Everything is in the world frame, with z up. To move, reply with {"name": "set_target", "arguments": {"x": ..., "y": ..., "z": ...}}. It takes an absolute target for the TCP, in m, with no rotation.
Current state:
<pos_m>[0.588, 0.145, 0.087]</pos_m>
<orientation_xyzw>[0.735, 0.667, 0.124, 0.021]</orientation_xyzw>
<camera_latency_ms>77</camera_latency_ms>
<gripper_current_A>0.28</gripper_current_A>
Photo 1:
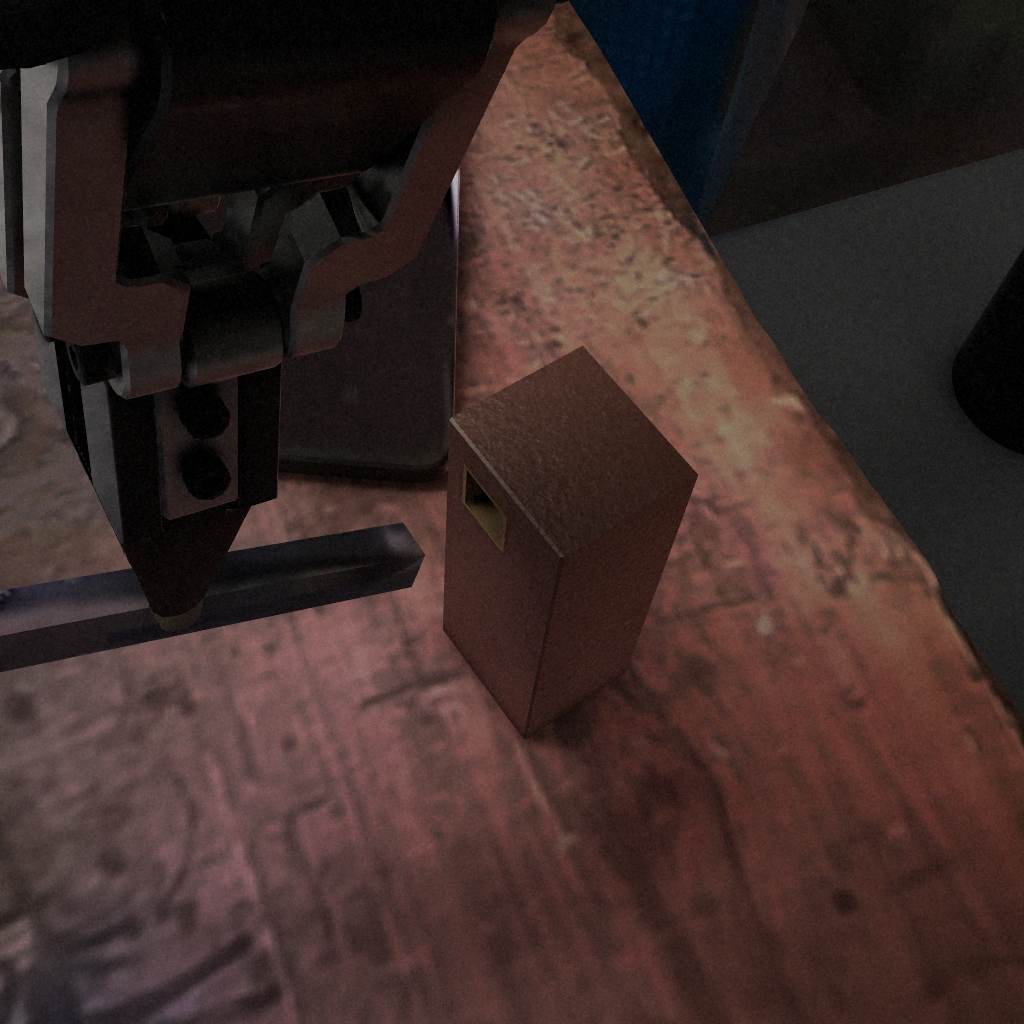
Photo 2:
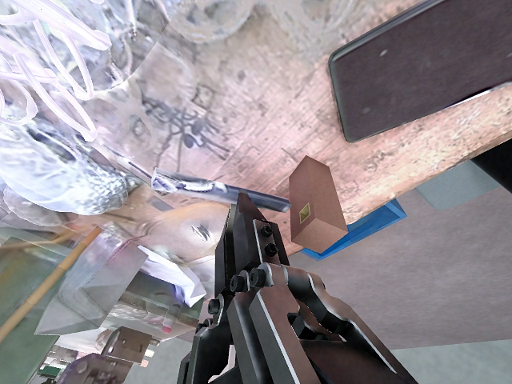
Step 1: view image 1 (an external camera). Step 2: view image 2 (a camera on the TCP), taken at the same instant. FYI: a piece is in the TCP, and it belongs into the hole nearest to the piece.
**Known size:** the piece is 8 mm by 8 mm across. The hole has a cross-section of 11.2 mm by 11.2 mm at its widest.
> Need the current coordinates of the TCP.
[0.588, 0.145, 0.087]
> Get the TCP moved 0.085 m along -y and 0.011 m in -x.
{"name": "set_target", "arguments": {"x": 0.577, "y": 0.060, "z": 0.087}}
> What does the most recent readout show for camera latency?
77 ms
